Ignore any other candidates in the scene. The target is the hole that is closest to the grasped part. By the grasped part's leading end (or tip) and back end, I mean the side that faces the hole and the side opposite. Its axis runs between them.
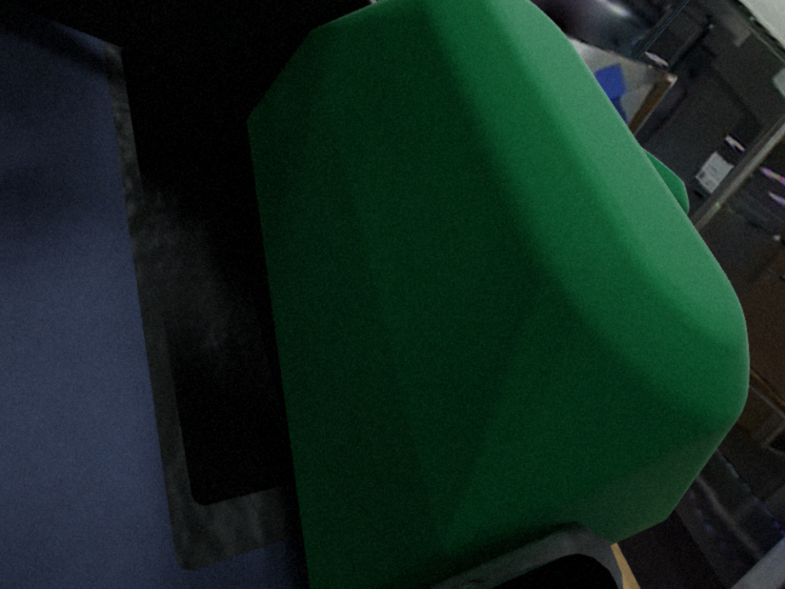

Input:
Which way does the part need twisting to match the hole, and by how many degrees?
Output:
Counterclockwise, 9°

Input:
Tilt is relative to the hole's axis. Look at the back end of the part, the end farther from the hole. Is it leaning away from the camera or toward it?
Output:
Toward it

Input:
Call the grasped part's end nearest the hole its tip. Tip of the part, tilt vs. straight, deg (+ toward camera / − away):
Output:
-3°

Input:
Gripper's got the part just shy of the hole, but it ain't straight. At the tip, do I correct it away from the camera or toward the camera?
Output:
Toward

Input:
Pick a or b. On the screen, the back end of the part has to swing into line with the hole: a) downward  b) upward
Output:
a

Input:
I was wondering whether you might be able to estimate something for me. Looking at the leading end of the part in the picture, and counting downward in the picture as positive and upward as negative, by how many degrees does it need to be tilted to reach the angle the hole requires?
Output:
-5°

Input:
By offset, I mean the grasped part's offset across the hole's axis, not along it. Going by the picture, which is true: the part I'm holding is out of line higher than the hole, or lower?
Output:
lower

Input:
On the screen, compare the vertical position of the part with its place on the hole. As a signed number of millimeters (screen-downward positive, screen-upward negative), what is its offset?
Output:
+19.0 mm
